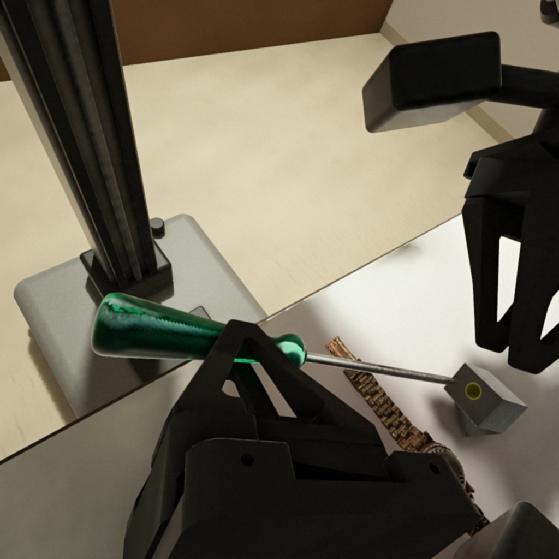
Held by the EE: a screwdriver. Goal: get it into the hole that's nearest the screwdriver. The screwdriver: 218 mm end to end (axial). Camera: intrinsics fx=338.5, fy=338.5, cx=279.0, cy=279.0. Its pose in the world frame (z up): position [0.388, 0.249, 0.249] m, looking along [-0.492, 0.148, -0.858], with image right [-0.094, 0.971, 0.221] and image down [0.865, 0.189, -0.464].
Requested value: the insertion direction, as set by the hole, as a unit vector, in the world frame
[0.01, 0.95, -0.30]
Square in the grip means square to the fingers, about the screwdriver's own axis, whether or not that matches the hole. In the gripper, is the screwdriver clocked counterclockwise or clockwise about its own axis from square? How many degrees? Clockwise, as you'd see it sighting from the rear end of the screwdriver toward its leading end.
Hard to tell from this view: somewhere between 12.0 degrees clockwise and 19.0 degrees counterclockwise. I'd look again from closer, or from another side.
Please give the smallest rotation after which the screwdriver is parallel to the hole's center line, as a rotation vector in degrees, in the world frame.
[-3, -1, -5]
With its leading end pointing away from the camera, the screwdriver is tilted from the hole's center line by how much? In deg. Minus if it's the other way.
-0.8
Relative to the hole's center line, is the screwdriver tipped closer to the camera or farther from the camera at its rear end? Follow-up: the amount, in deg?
Farther, 0.8 degrees
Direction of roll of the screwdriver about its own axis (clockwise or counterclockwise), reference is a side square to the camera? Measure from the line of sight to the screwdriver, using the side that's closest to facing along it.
Clockwise
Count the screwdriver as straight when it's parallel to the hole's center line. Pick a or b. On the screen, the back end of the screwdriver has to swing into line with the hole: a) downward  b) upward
b
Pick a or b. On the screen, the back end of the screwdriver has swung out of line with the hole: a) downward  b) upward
a
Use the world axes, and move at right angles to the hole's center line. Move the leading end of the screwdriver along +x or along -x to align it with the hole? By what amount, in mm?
+x, 2 mm
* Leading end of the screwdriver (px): x=458, y=382
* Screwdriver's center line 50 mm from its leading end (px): x=401, y=373
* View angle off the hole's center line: 34.2 degrees
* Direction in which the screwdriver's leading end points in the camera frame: [0.89, 0.23, 0.39]
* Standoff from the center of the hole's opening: 16 mm
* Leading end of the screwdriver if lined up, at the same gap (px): x=458, y=386
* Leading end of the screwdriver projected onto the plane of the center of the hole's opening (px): x=473, y=387
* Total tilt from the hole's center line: 5.9 degrees
